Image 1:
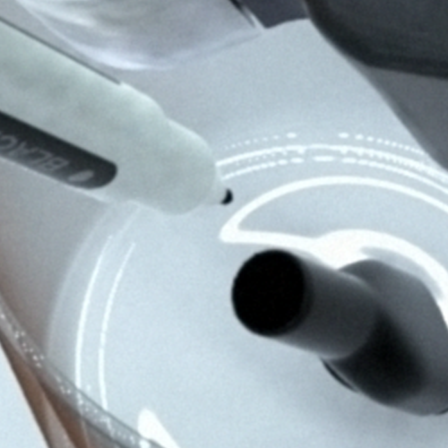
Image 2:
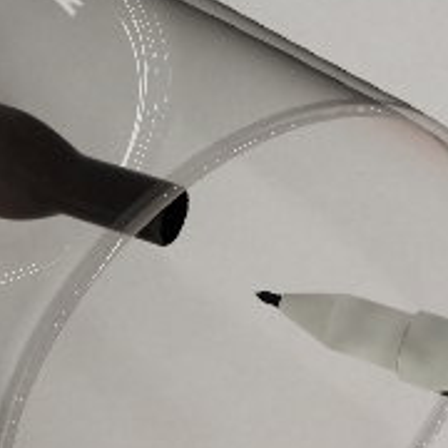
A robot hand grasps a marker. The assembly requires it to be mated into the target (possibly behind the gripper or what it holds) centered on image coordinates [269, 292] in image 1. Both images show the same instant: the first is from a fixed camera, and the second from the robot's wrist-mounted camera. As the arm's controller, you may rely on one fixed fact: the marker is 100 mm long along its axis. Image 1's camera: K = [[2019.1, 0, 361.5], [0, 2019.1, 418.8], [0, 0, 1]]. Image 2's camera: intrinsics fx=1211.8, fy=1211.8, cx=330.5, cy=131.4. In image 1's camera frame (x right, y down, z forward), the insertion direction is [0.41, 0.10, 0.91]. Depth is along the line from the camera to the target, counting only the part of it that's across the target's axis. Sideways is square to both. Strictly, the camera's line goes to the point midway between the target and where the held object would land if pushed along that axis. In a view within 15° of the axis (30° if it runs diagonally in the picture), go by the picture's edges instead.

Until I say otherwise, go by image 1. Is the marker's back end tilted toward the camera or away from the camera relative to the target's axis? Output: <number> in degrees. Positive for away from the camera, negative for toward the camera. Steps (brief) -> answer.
If it were straight, the marker would be seen about 30° from end-on
It's seen about 27° from end-on
Its back end leans 30 - 27 = 3° toward the camera, so its leading end points away from the camera
So: -3
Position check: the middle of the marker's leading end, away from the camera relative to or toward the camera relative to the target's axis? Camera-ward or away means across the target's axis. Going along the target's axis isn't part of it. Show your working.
Image 1: leading end at (233, 200), target at (269, 292)
Image 2: leading end at (253, 292), target at (174, 216)
Let g be the gap along the axis, d the offset away from image 1's camera, and s the offset downward in image 1
s ≈ -7.8 mm
In image 1 it looks 6.7 mm out along the axis: 0.47 g + 0.88 d + 0.03 s = 6.7
In image 2 it looks 14.9 mm out along the axis: 0.92 g + 0.38 d + 0.07 s = 14.9
Solving: g = 17.4 mm, d = -1.4 mm
So: Toward
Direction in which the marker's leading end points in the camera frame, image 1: [0.35, 0.09, 0.93]
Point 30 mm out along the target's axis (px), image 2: (349, 270)
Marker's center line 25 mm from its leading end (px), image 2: (406, 343)
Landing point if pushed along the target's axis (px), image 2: (152, 260)
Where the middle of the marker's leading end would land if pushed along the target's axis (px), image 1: (305, 231)
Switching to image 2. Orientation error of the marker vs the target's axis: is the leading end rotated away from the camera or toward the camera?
Away
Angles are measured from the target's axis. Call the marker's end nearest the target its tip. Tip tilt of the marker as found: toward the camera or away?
As found, the tip is tilted 4° away from the camera.
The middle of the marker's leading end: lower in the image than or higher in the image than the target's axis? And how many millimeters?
Lower, 7.5 mm
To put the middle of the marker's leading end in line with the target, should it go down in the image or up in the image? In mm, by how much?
Up, 7.5 mm
